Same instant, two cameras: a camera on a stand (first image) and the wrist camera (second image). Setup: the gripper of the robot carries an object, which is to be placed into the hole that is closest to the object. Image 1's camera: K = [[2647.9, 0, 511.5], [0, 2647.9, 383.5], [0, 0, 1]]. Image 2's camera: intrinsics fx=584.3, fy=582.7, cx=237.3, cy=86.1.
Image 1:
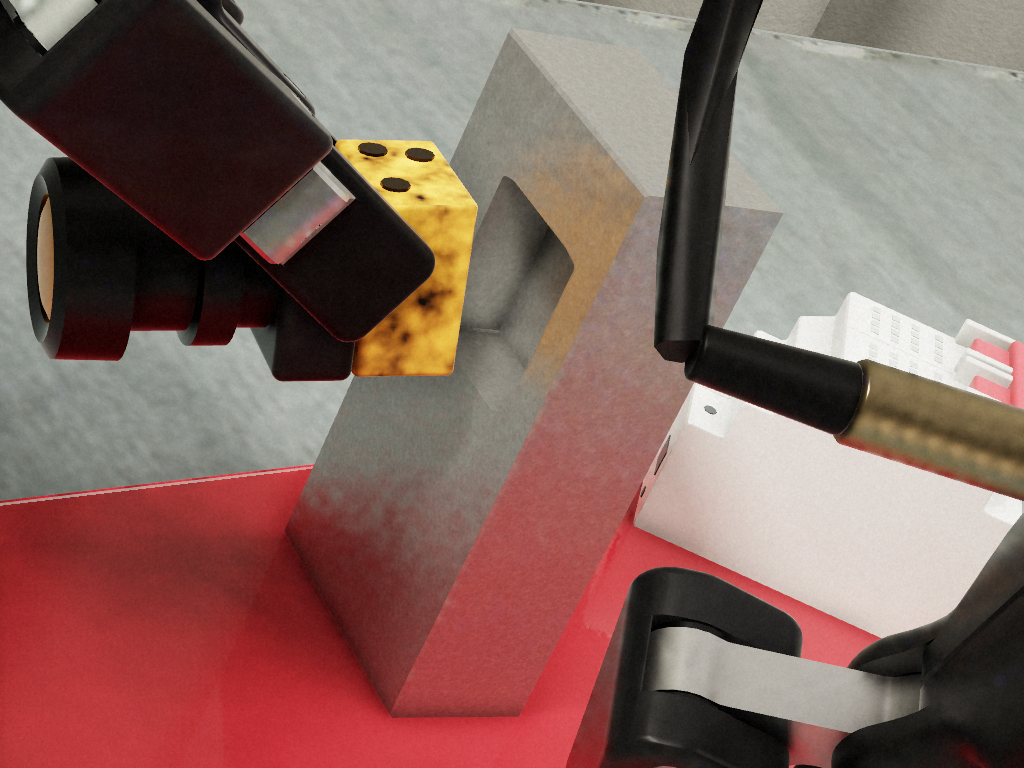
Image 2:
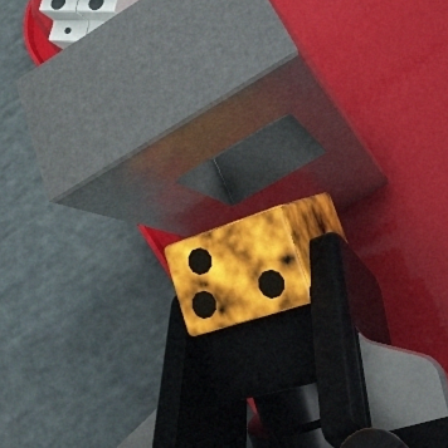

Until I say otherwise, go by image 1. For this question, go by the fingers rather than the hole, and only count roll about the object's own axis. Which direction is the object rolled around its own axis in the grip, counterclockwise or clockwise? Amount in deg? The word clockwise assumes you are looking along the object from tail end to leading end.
0°
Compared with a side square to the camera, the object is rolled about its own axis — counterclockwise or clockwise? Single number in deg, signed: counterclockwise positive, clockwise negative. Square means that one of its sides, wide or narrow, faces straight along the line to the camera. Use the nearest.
-25
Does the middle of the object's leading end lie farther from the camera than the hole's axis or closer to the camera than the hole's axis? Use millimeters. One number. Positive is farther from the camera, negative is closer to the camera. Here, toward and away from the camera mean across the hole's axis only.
3.1
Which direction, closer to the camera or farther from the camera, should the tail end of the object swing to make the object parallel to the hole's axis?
closer
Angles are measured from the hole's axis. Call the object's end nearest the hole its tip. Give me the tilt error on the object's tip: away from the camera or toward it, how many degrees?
Toward the camera, 15°
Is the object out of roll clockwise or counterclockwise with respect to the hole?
counterclockwise
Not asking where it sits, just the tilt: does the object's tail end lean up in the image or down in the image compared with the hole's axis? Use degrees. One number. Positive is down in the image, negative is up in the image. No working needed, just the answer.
6
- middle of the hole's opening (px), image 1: [502, 295]
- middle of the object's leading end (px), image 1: [444, 257]
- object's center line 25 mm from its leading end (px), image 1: [305, 257]
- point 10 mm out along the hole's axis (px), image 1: [455, 291]
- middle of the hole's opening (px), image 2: [257, 165]
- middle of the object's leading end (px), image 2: [251, 217]
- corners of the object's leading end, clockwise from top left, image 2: [160, 247], [281, 204], [329, 190], [229, 226]
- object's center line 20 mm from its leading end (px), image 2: [282, 308]
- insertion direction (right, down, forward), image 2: [-0.40, -0.79, 0.47]
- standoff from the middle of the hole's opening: 11.1 mm
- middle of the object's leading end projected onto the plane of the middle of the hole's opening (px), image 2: [231, 174]
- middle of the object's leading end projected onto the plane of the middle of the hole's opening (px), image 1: [496, 262]
